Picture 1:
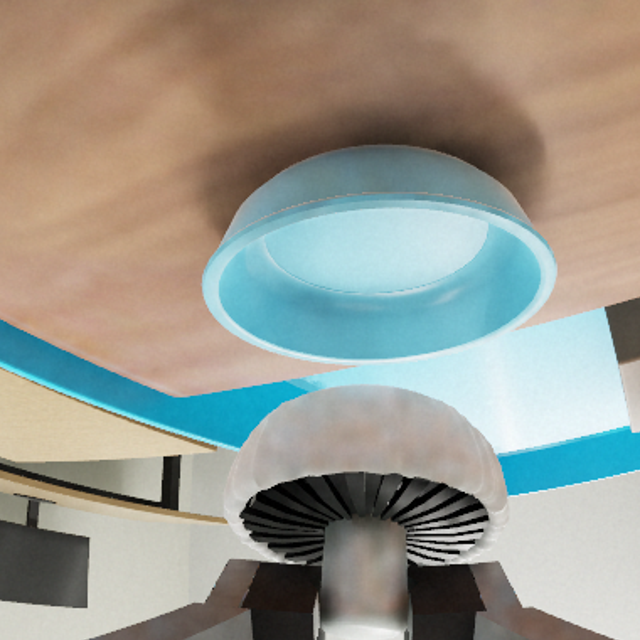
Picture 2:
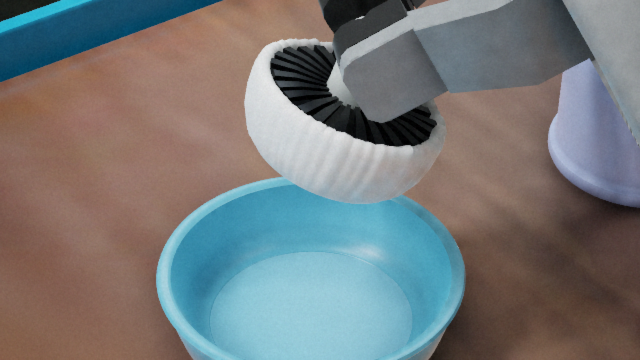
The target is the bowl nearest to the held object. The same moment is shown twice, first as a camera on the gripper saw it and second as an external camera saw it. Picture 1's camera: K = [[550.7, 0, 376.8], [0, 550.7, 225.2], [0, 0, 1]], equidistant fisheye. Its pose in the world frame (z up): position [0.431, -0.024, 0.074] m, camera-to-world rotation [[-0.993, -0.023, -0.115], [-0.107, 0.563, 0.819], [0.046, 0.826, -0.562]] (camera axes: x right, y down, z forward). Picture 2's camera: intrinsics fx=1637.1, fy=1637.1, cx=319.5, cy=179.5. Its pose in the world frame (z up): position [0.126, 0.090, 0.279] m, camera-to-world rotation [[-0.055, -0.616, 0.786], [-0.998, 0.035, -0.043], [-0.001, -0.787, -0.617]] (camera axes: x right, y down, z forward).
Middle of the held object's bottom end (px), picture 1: (367, 441)
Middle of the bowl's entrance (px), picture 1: (381, 306)
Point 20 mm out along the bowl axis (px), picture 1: (386, 399)
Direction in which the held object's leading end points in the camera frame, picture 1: [0.01, -0.55, 0.83]
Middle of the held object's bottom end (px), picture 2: (323, 160)
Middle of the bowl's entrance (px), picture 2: (310, 268)
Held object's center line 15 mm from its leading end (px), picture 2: (347, 106)
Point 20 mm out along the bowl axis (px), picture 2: (310, 202)
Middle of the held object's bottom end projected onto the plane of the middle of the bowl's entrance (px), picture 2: (323, 256)
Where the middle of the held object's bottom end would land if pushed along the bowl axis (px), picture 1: (362, 298)
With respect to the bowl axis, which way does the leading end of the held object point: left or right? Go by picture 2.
Left
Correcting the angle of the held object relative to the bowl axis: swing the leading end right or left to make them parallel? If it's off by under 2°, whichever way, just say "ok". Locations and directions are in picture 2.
Right
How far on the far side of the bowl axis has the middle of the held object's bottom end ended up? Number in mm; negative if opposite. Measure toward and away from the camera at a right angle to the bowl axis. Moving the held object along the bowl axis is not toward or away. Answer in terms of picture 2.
4.3
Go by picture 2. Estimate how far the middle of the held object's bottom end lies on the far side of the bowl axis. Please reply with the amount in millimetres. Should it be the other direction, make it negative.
4.3
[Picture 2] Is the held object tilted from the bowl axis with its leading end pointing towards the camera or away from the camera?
Towards
